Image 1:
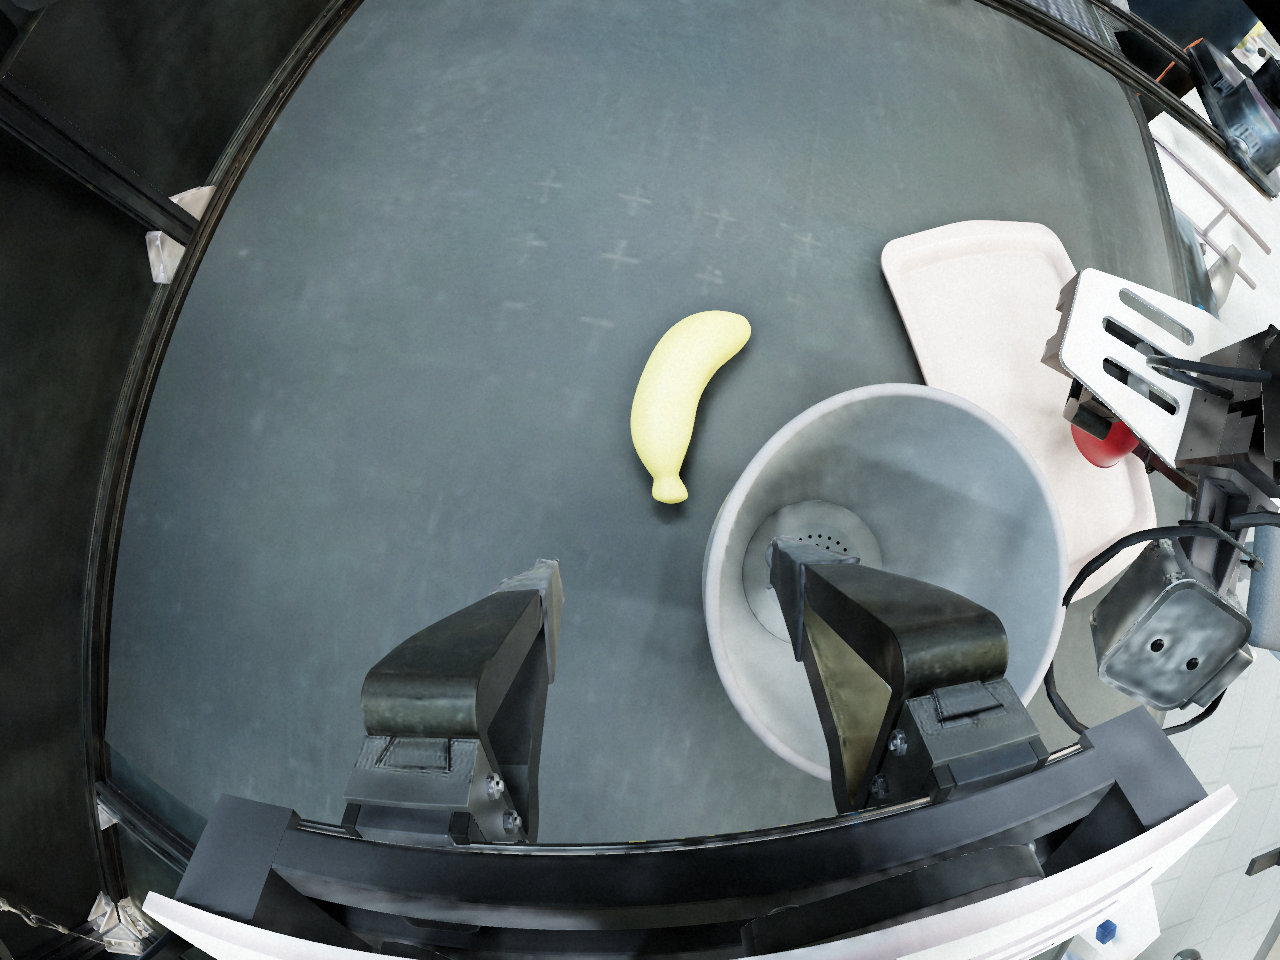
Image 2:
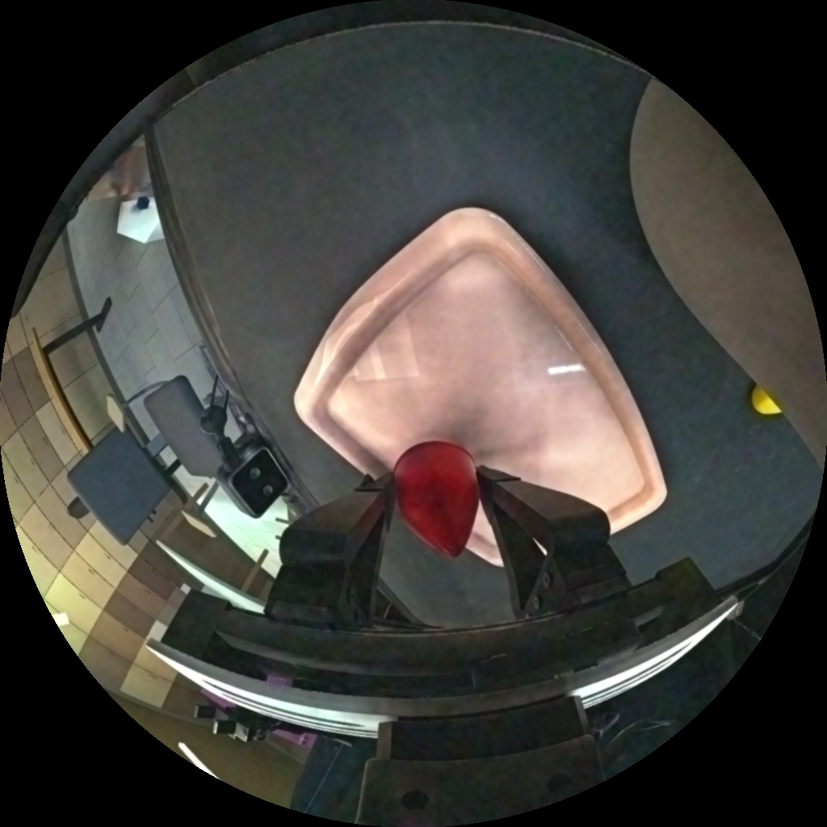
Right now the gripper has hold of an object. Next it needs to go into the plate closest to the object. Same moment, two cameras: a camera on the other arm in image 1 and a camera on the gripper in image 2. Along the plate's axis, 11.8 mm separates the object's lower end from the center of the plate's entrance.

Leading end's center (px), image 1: (1097, 431)
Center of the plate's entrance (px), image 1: (1046, 397)
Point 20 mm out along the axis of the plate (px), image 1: (1068, 388)
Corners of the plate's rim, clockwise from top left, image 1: (884, 251), (1054, 229), (1157, 529), (1003, 615)
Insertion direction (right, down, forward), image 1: [0.03, 0.12, 0.99]
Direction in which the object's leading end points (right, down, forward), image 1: [0.25, 0.23, 0.94]
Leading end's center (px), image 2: (436, 470)
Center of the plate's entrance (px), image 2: (502, 467)
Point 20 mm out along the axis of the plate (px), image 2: (502, 496)
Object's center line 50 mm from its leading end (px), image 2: (445, 558)
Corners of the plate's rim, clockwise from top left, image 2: (476, 211), (662, 501), (499, 568), (295, 413)
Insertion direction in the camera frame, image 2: [0.23, -0.56, 0.80]
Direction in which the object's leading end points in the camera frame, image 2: [-0.02, -0.55, 0.83]
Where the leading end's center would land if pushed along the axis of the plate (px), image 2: (439, 455)
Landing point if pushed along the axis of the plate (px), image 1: (1084, 435)
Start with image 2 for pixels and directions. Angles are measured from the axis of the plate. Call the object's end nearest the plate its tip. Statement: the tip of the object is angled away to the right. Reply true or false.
false
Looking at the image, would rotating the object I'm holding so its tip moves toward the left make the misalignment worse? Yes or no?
Yes
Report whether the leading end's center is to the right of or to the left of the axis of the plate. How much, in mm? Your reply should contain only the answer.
Left, 34.8 mm
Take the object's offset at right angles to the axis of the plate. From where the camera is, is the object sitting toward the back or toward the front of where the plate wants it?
front
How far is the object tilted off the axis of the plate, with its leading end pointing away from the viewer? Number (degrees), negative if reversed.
0
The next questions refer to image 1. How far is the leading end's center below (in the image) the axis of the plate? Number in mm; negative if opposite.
27.3
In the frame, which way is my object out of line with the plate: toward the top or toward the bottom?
bottom
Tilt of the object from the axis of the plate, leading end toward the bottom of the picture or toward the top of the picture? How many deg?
Down, 10 degrees
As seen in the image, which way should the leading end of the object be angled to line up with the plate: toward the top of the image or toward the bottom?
top
